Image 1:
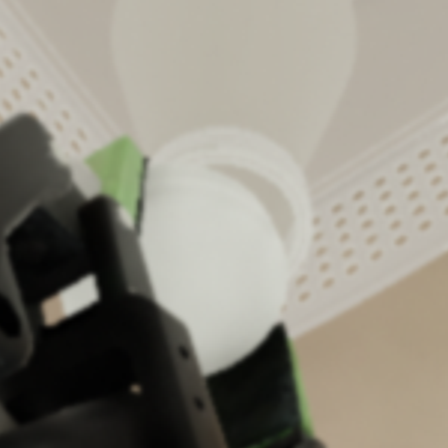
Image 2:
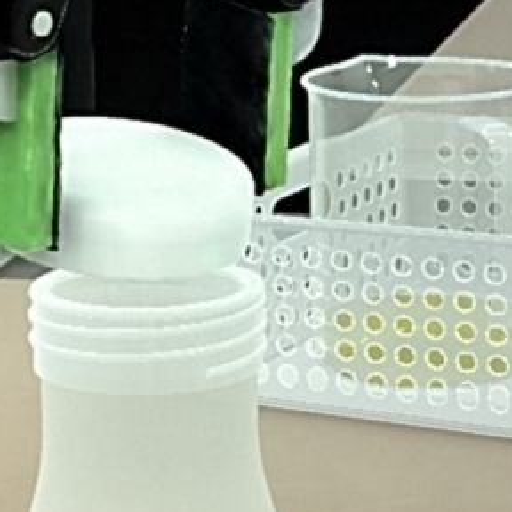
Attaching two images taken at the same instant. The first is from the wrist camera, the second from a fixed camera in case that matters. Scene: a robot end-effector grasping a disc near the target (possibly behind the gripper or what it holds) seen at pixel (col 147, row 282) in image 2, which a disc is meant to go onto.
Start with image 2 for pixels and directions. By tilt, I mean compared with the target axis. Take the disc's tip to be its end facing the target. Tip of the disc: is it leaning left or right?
Left.

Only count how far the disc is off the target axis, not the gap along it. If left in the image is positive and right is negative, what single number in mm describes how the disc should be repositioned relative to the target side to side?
-6.3 mm

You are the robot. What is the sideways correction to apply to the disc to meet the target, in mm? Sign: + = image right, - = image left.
+6.3 mm

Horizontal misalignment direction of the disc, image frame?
left

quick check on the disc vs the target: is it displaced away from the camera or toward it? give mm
away from the camera, 10.8 mm

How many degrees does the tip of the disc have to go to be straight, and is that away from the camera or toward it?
9°, toward the camera

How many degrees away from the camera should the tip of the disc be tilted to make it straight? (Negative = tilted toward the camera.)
-9°
